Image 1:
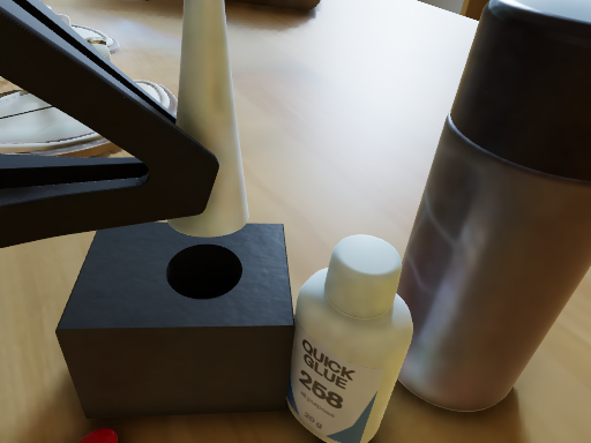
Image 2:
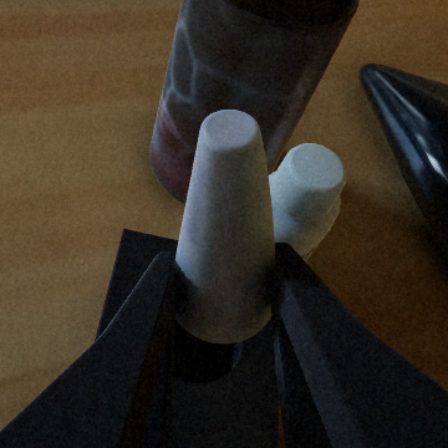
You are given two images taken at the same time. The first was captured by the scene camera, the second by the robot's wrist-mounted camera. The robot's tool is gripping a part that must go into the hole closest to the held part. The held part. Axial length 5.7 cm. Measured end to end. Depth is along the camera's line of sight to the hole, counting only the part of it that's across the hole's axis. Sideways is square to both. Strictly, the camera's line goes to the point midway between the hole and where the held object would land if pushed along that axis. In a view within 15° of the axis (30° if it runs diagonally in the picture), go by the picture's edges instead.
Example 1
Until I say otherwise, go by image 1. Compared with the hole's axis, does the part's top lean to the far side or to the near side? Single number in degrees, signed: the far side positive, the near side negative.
12
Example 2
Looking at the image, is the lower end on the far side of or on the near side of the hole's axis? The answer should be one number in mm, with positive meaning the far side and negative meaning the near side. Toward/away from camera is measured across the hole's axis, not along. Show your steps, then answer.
Image 1: lower end at (208, 219), hole at (204, 269)
Image 2: lower end at (222, 296), hole at (195, 335)
Let g be the gap along the axis, d the offset away from image 1's camera, and s the offset to the right in image 1
s ≈ 1.7 mm
In image 1 it looks 13.8 mm out along the axis: 0.73 g + 0.68 d - 0.01 s = 13.8
In image 2 it looks 0.9 mm across the axis (right is positive): -0.9 d - 0.43 s = 0.9
Solving: g = 20.6 mm, d = -1.8 mm
Final answer: -1.8
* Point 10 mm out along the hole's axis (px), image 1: (203, 244)
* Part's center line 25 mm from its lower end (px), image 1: (206, 128)
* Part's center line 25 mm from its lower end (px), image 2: (224, 238)
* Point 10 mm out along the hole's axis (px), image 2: (204, 320)
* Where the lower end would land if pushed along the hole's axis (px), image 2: (203, 330)
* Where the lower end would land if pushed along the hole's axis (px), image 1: (210, 273)
